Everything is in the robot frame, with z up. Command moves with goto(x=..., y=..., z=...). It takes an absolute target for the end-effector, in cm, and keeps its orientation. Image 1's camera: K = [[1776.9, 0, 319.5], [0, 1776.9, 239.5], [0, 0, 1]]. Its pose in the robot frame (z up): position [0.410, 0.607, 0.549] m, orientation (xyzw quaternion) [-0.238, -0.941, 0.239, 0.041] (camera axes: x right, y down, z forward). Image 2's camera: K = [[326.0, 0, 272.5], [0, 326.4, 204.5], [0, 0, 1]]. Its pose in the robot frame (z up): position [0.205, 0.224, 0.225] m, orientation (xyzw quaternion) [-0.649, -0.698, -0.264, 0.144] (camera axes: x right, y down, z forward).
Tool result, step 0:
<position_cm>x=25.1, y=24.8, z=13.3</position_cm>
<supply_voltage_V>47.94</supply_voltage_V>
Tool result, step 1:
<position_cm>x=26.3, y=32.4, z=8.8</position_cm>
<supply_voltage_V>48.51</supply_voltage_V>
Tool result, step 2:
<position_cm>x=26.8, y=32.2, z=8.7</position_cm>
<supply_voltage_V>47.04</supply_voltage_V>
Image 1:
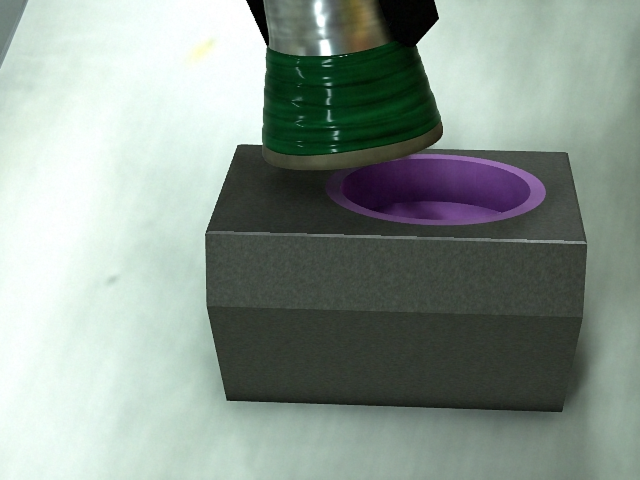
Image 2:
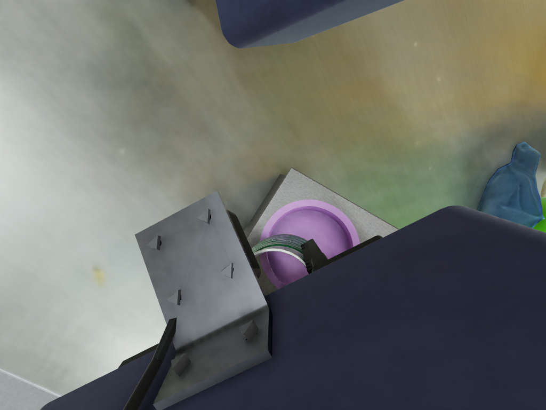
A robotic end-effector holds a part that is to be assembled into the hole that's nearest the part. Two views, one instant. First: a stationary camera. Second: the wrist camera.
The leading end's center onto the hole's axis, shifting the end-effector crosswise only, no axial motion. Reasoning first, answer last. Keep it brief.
Now at x=26.8, y=32.2, z=8.7
Move by x=-2.1, y=1.6, z=0.3
x: 26.8 - 2.1 = 24.7
y: 32.2 + 1.6 = 33.8
z: 8.7 + 0.3 = 9.0
Answer: goto(x=24.7, y=33.8, z=9.0)

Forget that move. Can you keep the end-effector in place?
goto(x=26.8, y=32.2, z=8.7)
